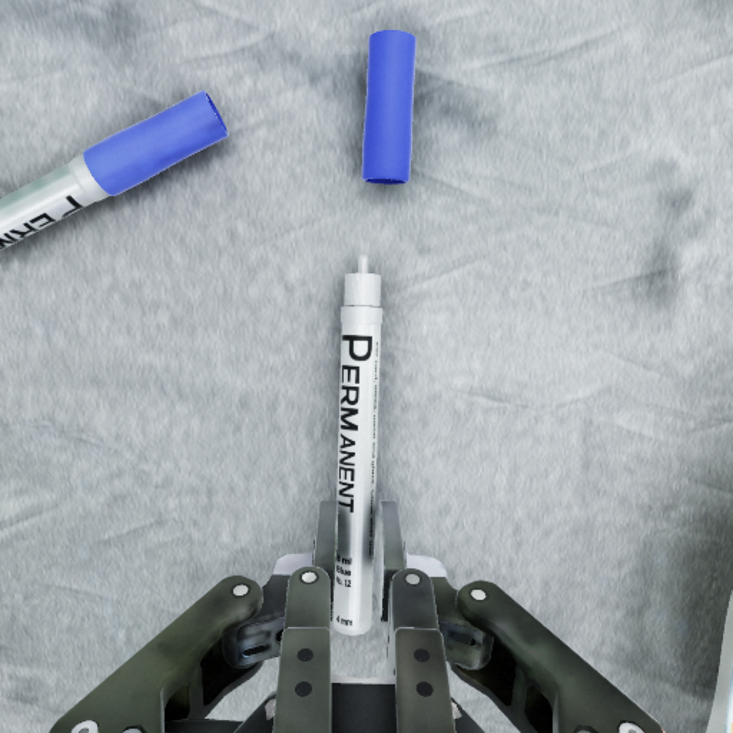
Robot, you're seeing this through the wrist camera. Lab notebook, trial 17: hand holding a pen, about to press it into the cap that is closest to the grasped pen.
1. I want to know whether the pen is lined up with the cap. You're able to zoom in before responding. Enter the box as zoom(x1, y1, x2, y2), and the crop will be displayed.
zoom(230, 150, 490, 410)
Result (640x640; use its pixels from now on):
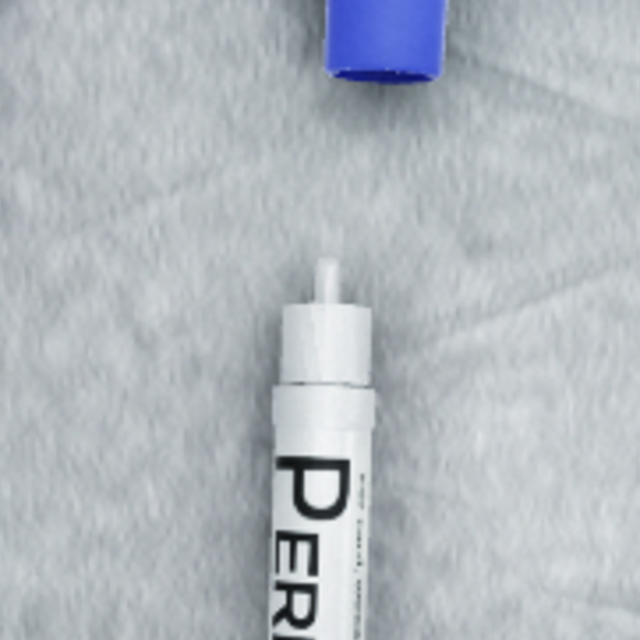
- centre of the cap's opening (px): (382, 76)
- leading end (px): (328, 255)
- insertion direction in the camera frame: [0.05, -0.98, -0.19]
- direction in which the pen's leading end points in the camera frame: [0.03, -1.00, -0.04]
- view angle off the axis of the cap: 83.0°
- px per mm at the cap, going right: 7.1
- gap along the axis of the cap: 2.49 cm
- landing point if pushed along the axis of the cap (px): (336, 77)

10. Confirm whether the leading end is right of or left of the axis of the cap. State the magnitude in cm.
left, 0.65 cm

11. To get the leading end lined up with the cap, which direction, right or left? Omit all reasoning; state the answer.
right

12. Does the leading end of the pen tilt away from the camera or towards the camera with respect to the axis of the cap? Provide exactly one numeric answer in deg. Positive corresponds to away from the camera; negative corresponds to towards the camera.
+8.6

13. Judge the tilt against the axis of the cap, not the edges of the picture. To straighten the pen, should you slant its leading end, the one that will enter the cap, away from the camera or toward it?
toward

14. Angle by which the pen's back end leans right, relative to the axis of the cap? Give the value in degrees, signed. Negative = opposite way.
+0.9

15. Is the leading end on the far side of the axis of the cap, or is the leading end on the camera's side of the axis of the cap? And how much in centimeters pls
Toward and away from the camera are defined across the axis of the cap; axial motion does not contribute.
Can't tell exactly from this view: somewhere between 0.10 cm to the camera's side and 1.50 cm to the far side. A closer look or another angle would help.
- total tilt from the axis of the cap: 8.7°
